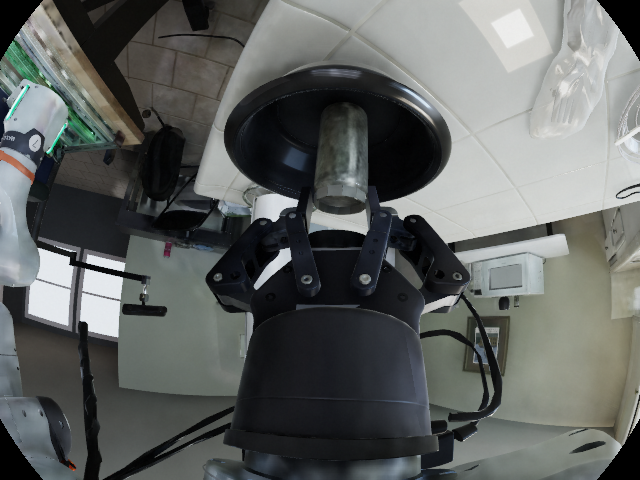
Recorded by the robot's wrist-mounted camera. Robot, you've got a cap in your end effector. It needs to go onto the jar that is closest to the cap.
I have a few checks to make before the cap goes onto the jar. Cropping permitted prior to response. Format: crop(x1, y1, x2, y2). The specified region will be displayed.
crop(270, 170, 390, 290)
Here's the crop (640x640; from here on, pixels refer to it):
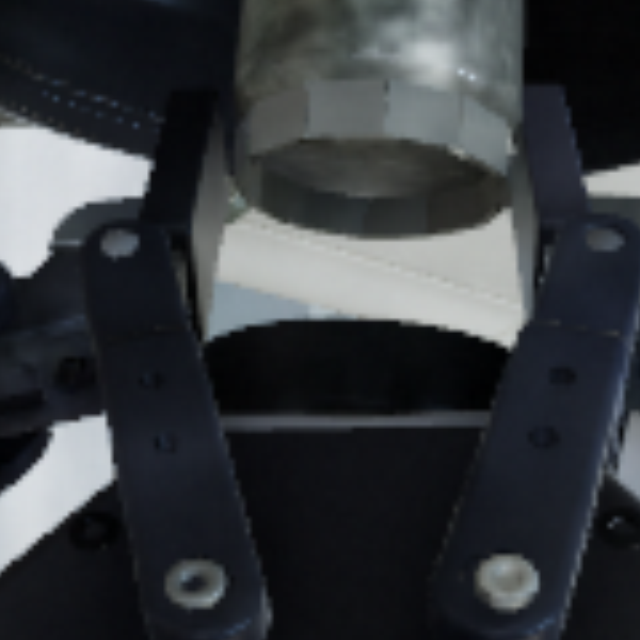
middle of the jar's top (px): [373, 192]
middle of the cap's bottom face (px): [364, 371]
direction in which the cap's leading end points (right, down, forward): [0.07, -0.96, 0.28]
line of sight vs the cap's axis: 73 degrees
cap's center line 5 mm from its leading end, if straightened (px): [362, 409]
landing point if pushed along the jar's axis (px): [375, 188]
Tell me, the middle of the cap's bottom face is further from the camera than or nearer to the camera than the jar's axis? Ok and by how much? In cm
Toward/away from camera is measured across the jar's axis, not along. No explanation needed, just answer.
nearer, 0.2 cm
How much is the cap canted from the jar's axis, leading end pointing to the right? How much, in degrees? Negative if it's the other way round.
0
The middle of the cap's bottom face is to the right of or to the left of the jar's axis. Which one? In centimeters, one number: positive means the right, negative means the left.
0.0
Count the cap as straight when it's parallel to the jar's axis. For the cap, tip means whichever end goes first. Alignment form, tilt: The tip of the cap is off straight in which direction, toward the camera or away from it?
The tip is off straight by 2° away from the camera.
